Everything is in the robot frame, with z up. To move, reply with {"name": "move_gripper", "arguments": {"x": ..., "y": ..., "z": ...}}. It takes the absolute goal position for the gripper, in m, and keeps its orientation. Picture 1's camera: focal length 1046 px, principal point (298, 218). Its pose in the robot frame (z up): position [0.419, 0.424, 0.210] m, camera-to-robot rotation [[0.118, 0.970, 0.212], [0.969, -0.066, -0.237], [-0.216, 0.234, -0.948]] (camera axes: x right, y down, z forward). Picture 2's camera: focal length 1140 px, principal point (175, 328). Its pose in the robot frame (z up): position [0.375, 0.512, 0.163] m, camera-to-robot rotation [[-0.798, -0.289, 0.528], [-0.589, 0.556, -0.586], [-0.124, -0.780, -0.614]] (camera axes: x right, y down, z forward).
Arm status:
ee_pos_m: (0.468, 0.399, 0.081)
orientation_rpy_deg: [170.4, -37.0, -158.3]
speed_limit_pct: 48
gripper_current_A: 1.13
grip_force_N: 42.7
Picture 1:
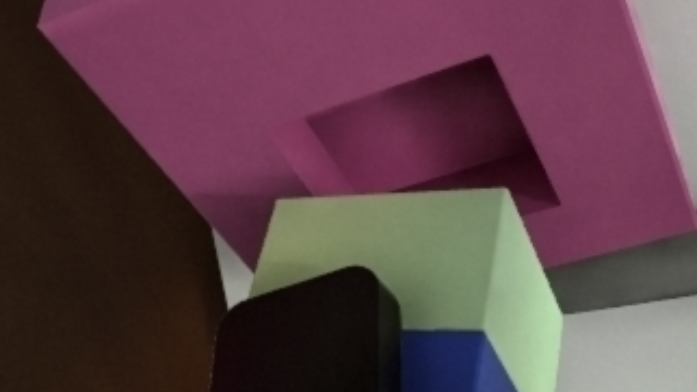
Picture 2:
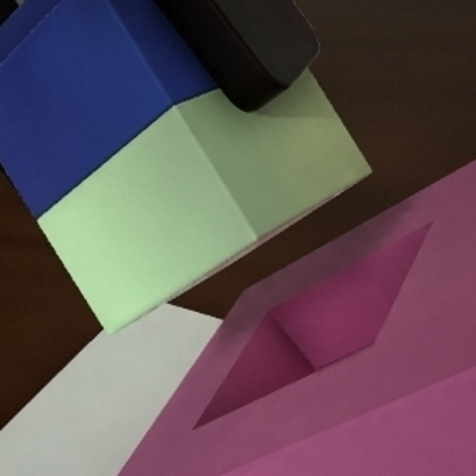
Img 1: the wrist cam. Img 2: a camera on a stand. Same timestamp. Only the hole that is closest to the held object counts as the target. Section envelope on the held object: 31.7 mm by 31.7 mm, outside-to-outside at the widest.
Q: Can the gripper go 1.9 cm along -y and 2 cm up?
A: {"name": "move_gripper", "arguments": {"x": 0.468, "y": 0.380, "z": 0.101}}
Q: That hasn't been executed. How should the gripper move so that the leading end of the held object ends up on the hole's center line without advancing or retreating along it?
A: {"name": "move_gripper", "arguments": {"x": 0.466, "y": 0.399, "z": 0.083}}
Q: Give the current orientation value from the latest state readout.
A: [170.4, -37.0, -158.3]
